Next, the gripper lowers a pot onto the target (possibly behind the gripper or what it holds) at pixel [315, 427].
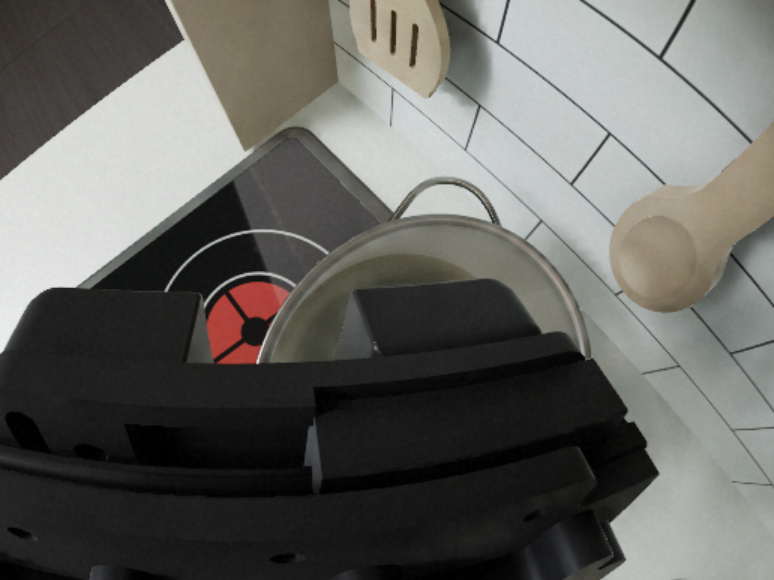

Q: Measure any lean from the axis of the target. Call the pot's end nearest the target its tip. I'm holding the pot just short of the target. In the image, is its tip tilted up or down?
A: Up
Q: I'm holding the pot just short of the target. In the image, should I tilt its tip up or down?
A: Down
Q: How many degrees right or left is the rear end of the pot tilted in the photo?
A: 14° right.
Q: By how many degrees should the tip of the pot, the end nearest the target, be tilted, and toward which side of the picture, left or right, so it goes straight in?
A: 14° to the right
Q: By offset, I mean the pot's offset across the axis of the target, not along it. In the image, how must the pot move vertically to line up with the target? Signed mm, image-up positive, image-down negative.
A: -17.9 mm
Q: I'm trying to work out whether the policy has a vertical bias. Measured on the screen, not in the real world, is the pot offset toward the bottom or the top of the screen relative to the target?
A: Top
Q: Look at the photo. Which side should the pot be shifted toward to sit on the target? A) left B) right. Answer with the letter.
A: A
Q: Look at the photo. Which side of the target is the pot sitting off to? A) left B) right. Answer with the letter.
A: B
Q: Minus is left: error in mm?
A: 36.1 mm
